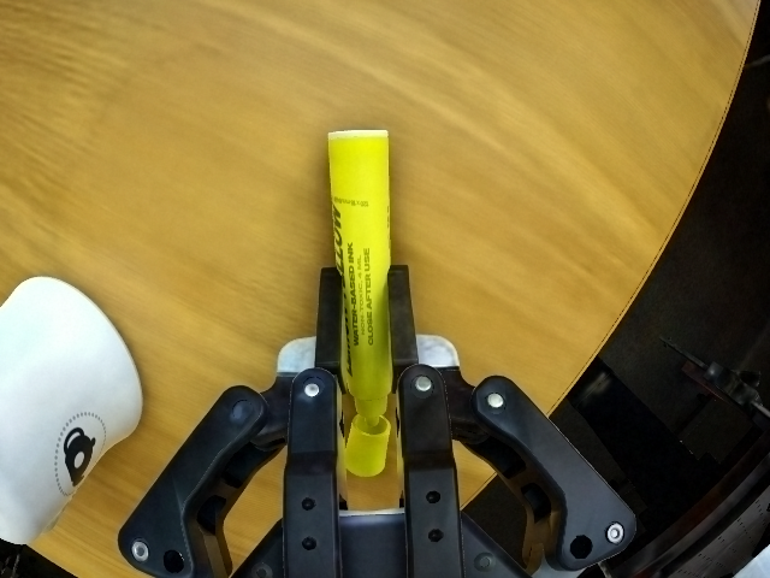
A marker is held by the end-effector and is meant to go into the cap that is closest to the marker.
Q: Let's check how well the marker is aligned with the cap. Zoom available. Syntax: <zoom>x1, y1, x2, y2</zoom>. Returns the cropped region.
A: <zoom>320, 340, 450, 470</zoom>
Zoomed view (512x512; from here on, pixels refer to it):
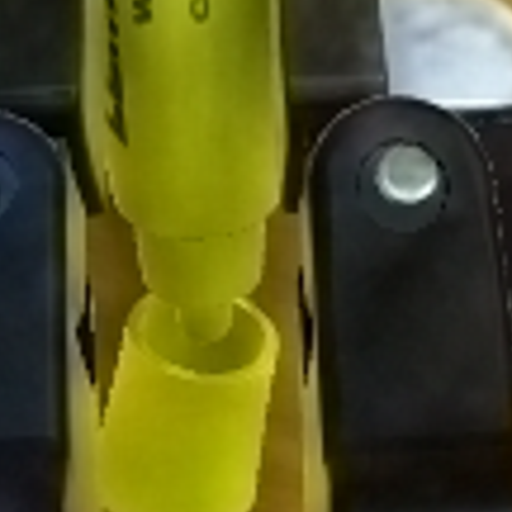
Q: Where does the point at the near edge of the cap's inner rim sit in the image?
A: (194, 371)
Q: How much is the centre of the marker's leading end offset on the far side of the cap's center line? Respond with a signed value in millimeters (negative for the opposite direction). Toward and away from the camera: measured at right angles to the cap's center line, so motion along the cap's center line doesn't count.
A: -1.7
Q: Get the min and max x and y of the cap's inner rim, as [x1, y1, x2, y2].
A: [140, 292, 265, 373]
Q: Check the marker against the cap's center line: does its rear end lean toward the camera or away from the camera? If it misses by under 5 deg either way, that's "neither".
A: neither
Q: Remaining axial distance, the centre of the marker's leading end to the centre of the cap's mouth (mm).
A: 0.4 mm
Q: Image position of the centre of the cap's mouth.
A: (203, 332)
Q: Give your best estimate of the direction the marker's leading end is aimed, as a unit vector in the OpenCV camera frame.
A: [0.03, 0.94, 0.35]
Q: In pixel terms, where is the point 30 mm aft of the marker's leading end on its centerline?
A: (191, 95)
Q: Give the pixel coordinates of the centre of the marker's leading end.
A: (206, 340)
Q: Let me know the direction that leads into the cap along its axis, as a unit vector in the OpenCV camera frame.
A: [-0.17, 0.93, 0.33]
